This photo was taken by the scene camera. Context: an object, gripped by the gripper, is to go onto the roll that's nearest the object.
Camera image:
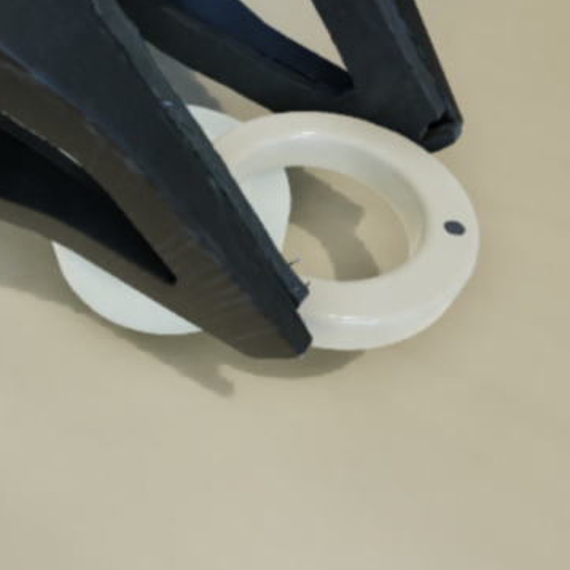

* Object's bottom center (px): [311, 231]
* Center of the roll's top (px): [160, 179]
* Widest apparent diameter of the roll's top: 246 px
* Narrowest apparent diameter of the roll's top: 186 px
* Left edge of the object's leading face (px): [184, 215]
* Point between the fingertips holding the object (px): [358, 227]
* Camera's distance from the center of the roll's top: 9.9 cm
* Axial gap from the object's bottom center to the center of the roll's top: 0.001 m
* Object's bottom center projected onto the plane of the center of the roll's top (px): [310, 234]
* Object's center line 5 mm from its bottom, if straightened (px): [316, 212]

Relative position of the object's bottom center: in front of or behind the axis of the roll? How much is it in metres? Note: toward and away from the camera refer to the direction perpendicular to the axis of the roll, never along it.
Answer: 0.008 m in front

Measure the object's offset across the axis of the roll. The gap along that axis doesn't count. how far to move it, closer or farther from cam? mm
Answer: farther, 8 mm
